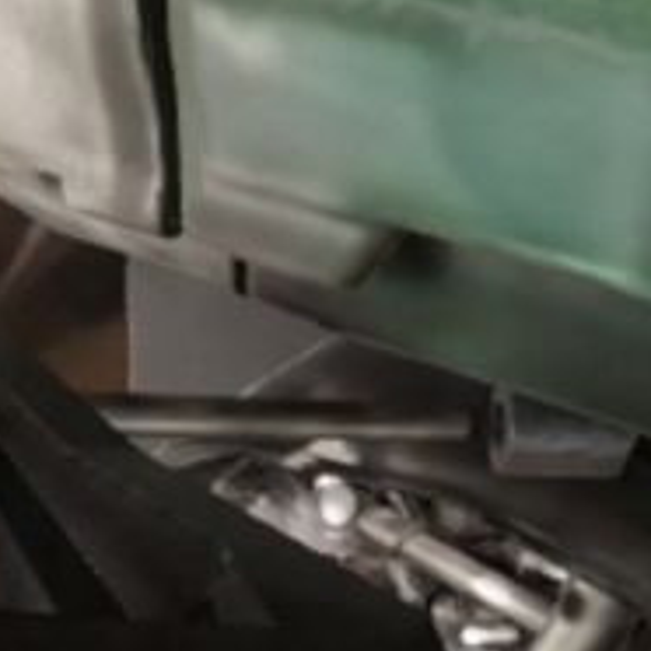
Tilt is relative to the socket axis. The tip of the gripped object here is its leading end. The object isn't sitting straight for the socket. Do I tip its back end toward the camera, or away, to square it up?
Away
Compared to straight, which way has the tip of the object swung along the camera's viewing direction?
Away from the camera
